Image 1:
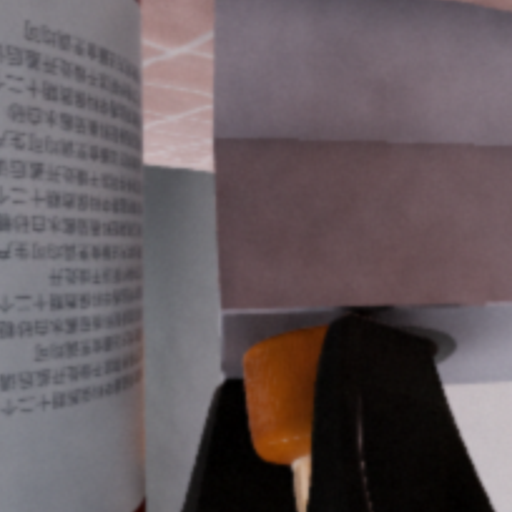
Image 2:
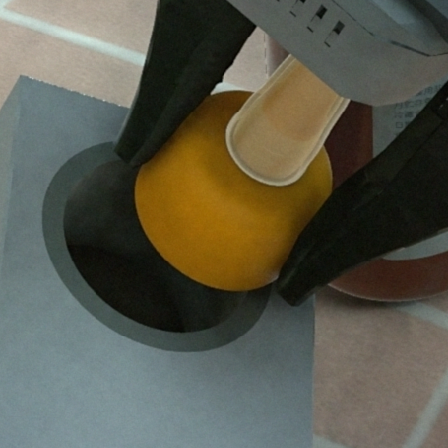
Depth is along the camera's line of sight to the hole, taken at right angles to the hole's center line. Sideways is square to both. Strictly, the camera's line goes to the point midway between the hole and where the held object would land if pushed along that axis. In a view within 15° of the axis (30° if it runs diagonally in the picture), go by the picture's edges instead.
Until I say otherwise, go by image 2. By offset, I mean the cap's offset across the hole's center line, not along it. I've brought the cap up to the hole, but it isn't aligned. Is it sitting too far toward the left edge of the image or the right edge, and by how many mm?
The right edge, 5.1 mm
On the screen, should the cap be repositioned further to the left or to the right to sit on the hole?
It should be repositioned further to the left.
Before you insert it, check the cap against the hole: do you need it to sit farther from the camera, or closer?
Closer
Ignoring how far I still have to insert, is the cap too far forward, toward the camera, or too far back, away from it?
It's too far back.
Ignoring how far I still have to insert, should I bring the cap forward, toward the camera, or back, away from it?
I should bring it forward.
